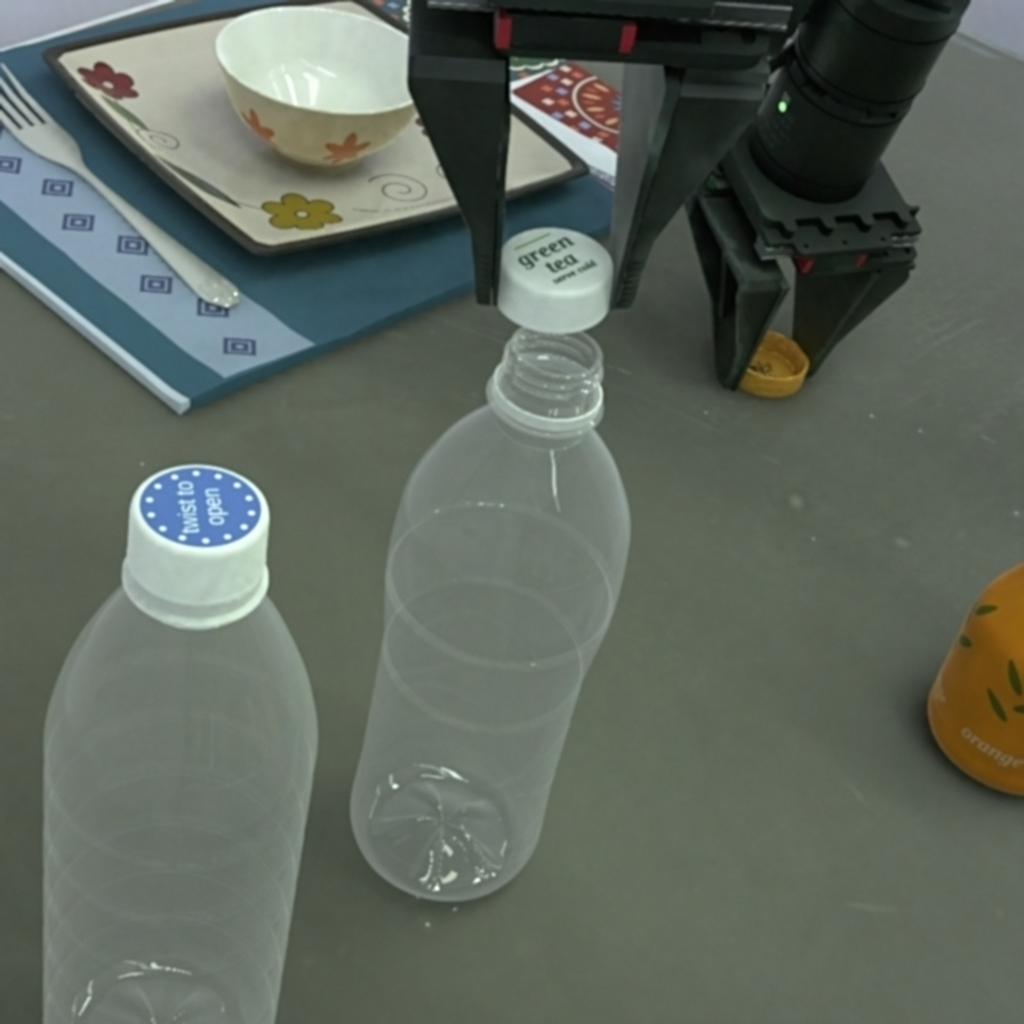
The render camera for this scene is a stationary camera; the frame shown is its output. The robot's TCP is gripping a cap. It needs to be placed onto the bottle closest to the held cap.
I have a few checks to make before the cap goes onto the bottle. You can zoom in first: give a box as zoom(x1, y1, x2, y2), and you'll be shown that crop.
zoom(460, 250, 650, 440)
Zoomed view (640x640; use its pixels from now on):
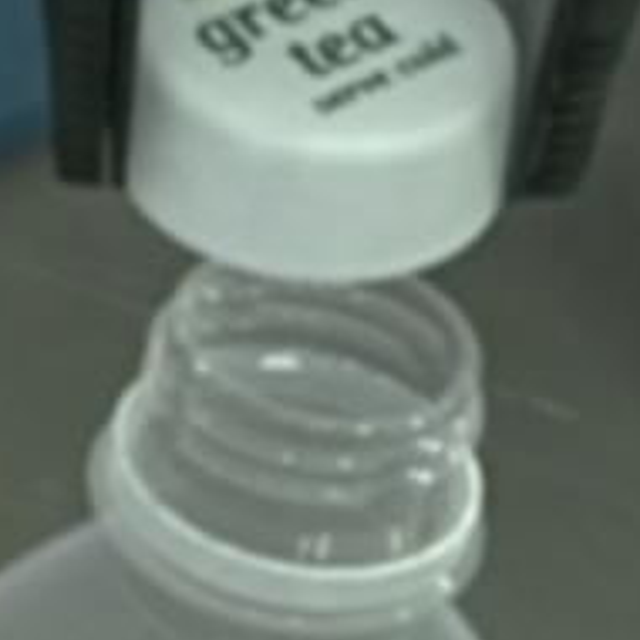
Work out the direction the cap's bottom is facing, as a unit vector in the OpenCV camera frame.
[-0.09, 0.72, 0.69]
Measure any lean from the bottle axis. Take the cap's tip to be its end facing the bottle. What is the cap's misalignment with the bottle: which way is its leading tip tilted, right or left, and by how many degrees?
Right, 5 degrees
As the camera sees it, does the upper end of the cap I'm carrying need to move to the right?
Yes
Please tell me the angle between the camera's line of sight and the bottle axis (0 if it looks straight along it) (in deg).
56°
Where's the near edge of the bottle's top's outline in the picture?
x=306, y=423
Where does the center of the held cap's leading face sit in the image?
x=308, y=162
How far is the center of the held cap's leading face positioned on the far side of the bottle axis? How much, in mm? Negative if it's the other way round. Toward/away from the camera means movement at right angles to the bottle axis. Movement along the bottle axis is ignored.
4
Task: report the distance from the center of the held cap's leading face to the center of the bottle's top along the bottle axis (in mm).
12 mm
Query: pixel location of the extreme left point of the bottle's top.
x=172, y=296
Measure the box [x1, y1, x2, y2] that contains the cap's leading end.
[114, 46, 502, 283]
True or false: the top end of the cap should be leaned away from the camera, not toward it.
True
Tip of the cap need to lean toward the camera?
Yes
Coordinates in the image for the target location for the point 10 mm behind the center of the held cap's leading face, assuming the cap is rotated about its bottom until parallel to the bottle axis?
x=333, y=54
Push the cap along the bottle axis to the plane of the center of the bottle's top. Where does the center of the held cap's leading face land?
x=279, y=289
